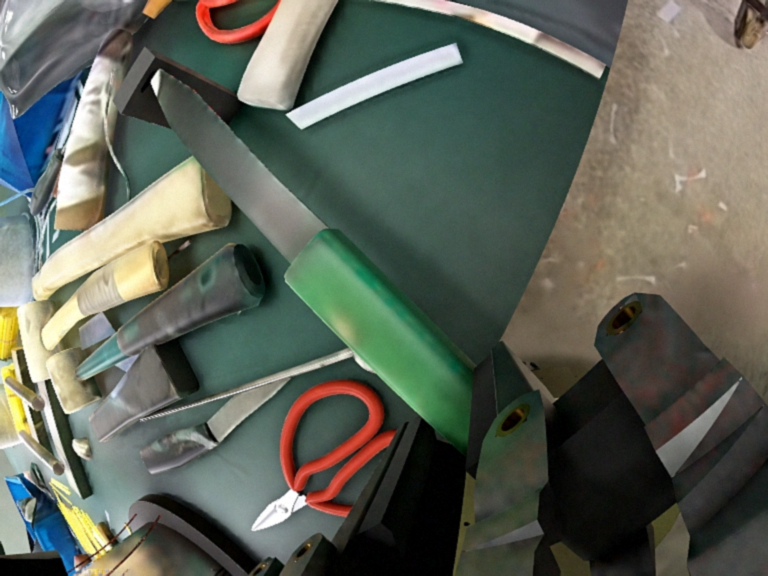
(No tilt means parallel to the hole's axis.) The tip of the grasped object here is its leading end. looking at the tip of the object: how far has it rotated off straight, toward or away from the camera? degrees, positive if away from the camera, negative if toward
-3°
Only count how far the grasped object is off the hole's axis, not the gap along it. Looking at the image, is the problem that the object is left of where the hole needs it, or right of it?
It's right of it.
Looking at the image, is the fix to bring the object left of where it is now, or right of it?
The fix is to bring it left.
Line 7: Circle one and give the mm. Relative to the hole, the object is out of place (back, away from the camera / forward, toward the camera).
Forward, toward the camera, 1 mm
